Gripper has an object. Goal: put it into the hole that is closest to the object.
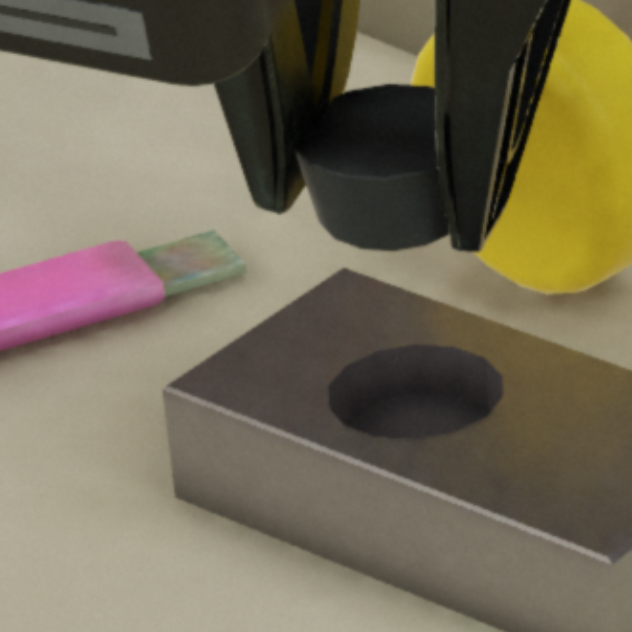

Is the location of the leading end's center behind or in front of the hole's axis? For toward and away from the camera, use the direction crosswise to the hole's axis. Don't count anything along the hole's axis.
Behind
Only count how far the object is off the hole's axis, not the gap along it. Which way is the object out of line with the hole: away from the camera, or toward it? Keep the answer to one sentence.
It is out of line away from the camera.
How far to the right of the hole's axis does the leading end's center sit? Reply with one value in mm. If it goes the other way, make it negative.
-1
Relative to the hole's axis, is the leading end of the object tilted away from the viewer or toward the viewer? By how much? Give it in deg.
1.1° away
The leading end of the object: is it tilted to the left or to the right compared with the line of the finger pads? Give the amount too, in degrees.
6.4° right
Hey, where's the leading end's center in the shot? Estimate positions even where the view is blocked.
[395, 215]
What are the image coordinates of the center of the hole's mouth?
[415, 391]
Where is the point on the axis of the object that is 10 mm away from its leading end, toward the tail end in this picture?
[388, 143]
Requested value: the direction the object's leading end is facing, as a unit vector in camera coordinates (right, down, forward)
[0.06, 0.82, 0.57]
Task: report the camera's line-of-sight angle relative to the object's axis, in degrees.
59.5
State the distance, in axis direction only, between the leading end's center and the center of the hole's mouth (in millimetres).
22
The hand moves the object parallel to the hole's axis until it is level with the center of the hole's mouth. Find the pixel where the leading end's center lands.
[407, 371]
